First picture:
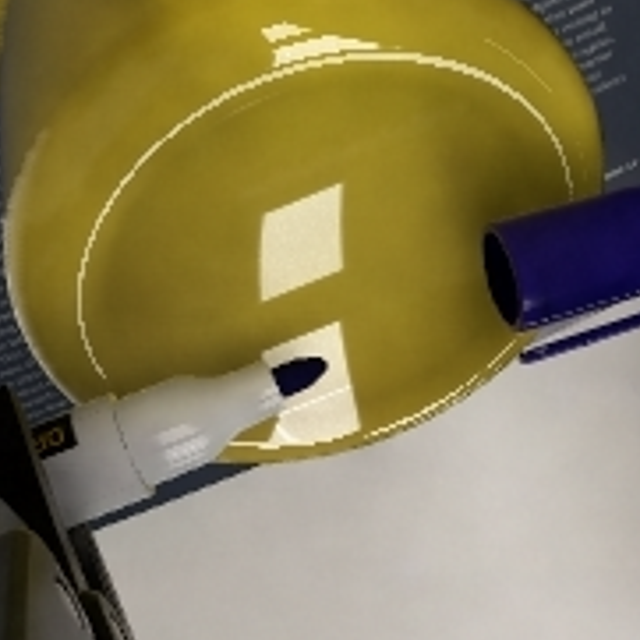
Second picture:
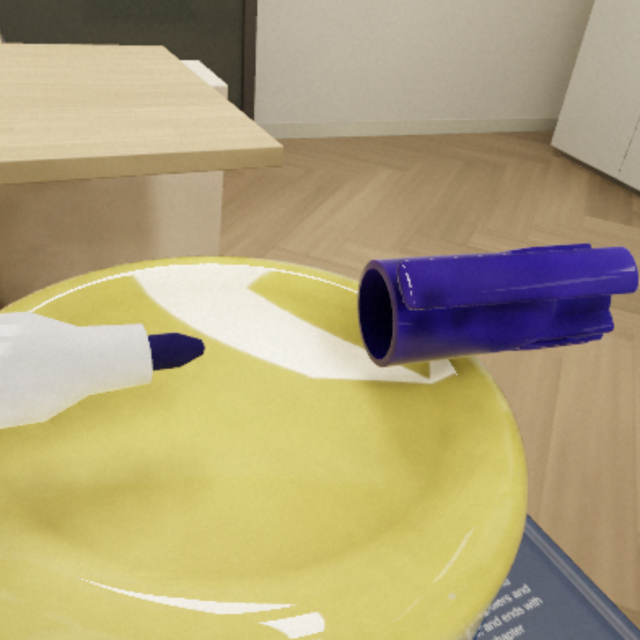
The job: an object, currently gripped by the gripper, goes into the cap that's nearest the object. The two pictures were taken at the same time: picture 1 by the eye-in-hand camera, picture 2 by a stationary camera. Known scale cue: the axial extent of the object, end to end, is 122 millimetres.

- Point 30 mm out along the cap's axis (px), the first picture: (286, 334)
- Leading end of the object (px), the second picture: (205, 346)
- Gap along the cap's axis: 25.3 mm
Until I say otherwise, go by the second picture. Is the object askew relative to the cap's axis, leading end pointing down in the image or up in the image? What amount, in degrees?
Up, 1°
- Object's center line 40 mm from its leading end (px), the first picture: (54, 474)
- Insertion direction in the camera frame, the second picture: [0.95, -0.12, 0.30]
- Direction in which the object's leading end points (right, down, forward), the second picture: [0.88, -0.14, 0.45]
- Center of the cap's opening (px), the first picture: (500, 278)
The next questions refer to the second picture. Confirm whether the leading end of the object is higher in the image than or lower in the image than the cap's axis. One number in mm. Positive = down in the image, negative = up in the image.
2.0
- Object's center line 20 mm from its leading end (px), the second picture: (31, 367)
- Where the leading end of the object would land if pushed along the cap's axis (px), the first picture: (504, 314)
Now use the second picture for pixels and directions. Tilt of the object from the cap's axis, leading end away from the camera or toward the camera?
Away
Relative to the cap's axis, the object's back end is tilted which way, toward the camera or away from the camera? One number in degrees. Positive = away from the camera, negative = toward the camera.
-10
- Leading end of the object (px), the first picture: (327, 362)
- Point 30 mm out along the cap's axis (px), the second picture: (163, 334)
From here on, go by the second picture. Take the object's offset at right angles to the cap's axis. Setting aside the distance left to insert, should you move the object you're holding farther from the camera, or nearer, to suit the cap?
Farther
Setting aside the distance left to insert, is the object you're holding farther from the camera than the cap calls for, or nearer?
Nearer
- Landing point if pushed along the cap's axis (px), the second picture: (390, 327)
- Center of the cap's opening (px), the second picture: (375, 314)
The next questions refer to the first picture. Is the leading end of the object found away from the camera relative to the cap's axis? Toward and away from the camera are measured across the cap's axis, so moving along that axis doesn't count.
Yes
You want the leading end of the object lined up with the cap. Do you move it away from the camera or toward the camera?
Toward
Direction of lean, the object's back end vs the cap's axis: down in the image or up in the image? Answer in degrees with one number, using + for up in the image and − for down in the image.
-9
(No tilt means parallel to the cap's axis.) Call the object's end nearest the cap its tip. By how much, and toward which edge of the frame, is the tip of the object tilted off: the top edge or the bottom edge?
9° toward the top edge
